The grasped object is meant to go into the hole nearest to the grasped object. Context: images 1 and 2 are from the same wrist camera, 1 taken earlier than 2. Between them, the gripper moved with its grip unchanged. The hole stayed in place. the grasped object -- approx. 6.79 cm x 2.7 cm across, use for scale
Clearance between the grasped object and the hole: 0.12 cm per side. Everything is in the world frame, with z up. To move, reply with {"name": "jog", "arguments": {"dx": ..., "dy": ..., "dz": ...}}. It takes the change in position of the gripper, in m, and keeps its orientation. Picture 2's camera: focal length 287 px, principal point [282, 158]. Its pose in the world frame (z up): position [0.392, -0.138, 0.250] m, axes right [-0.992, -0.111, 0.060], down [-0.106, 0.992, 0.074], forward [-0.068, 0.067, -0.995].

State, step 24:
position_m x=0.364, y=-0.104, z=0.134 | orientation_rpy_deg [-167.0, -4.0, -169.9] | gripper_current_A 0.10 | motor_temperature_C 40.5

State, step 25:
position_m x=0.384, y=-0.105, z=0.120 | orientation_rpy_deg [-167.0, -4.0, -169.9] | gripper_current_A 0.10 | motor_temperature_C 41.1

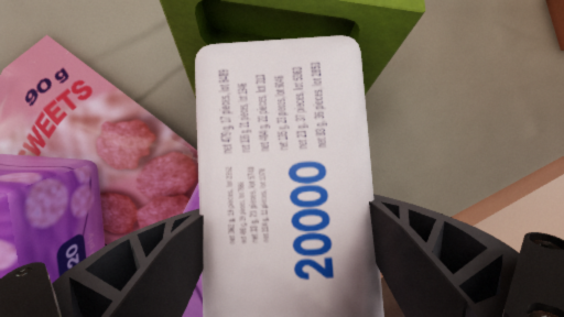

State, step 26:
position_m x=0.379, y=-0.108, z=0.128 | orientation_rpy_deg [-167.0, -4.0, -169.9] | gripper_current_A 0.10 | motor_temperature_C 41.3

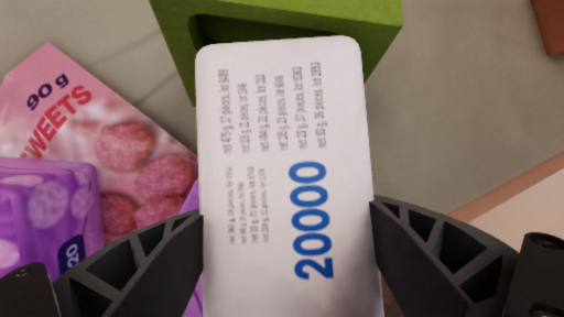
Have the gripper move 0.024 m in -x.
{"name": "jog", "arguments": {"dx": -0.024, "dy": 0.000, "dz": 0.000}}
